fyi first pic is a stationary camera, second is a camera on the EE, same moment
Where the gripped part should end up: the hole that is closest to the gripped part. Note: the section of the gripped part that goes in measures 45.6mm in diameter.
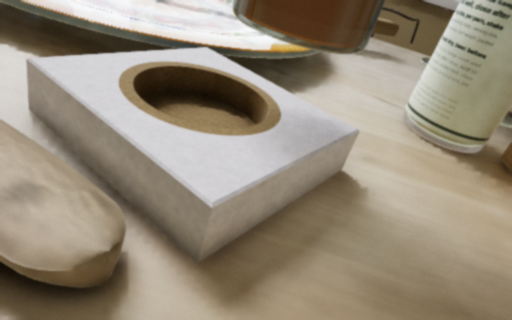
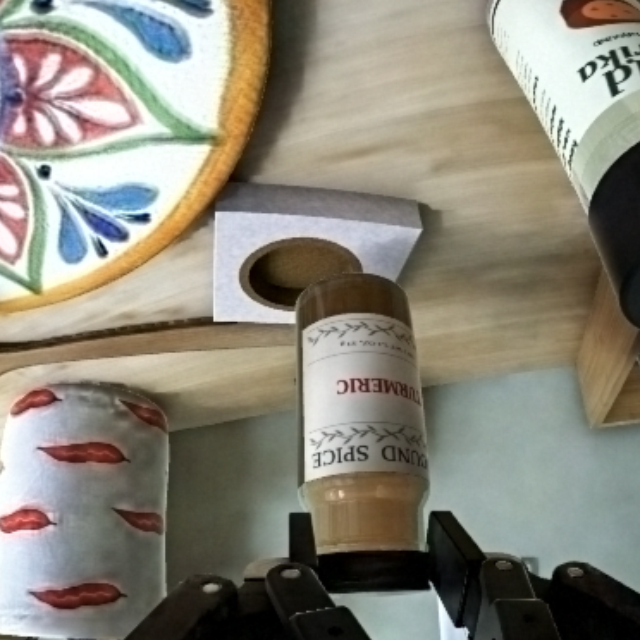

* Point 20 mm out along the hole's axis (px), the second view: [302, 313]
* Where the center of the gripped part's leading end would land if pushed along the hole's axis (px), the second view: [346, 252]
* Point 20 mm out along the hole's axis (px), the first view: [216, 36]
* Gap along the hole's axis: 27.3 mm
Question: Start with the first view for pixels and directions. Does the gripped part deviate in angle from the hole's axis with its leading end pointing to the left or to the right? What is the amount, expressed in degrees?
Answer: Right, 1.2°
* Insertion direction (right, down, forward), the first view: [-0.26, 0.82, 0.51]
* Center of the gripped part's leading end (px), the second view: [352, 303]
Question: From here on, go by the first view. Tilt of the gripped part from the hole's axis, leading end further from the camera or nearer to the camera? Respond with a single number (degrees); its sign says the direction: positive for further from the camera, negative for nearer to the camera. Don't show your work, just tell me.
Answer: -0.5
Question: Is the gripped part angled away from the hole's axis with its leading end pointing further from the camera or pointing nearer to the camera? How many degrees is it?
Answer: Nearer, 0.5°
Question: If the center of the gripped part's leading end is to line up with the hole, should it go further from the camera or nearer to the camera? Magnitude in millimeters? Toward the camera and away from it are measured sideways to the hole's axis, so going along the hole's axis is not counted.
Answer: Nearer, 7.0 mm
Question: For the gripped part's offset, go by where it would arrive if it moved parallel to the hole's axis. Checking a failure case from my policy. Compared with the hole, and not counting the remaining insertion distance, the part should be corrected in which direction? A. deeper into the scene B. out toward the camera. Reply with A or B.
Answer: B
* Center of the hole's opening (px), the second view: [300, 277]
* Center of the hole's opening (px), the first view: [204, 93]
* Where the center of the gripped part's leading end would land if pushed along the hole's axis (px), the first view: [274, 105]
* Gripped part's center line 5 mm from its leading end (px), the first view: [302, 16]
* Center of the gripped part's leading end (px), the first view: [297, 32]
